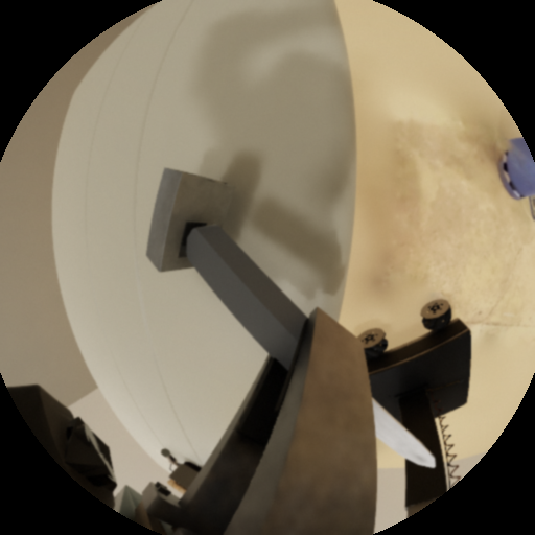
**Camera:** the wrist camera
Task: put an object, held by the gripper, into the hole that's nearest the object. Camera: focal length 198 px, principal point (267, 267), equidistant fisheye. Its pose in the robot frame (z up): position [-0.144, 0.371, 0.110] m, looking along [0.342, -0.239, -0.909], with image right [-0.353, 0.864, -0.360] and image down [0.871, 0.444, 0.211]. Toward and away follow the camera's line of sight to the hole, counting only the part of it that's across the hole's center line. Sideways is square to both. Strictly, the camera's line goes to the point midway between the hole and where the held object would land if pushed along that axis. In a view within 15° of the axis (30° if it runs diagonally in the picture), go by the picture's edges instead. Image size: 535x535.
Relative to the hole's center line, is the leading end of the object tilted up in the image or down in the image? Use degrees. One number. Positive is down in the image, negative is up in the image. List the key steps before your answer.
Leading end at (197, 236)
50 mm back along its center line: (270, 317)
If it were straight, that would be at (283, 295)
The difference has a component of 27.1 px down in the image
At about 2.78 px/mm, that's 27.1 / 2.78 = 9.7 mm
Its tail end leans asin(9.7 / 50) = 11° that way, so its leading end points up in the image
Answer: -11

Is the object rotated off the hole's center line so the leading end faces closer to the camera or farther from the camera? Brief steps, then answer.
If it were straight, the object would be seen about 42° from end-on
It's seen about 52° from end-on
Its tail end leans 52 - 42 = 10° farther from the camera, so its leading end points closer to the camera
Answer: closer

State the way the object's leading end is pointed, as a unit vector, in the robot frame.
[-0.25, -0.95, -0.17]

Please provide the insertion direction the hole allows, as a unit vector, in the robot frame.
[0.00, -0.97, -0.22]

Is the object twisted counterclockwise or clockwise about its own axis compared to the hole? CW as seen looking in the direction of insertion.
counterclockwise

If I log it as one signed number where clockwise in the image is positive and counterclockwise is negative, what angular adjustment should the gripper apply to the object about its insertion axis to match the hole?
11°

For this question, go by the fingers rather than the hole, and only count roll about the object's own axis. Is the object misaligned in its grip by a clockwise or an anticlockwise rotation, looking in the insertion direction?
Anticlockwise

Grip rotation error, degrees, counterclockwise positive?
+11°

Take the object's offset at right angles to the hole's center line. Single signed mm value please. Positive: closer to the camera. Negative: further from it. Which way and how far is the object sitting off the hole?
2.5

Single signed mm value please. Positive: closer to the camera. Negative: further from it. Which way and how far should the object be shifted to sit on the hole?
-2.5

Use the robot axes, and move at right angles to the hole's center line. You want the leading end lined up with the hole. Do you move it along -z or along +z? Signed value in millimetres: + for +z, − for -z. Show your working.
Move down in the image ≈ 2.9 mm, along [0.88, -0.11, 0.46]
Move farther from the camera ≈ 2.5 mm, along [0.47, 0.20, -0.86]
z: 2.9 × 0.46 + 2.5 × -0.86 = -0.8 mm
Answer: -0.8
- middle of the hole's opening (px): (192, 240)
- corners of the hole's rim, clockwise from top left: (186, 221), (206, 222), (198, 256), (178, 257)
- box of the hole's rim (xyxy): [178, 221, 206, 257]
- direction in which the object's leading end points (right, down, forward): [-0.68, -0.67, 0.30]
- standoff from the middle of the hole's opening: 4.4 mm
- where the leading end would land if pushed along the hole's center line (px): (192, 232)
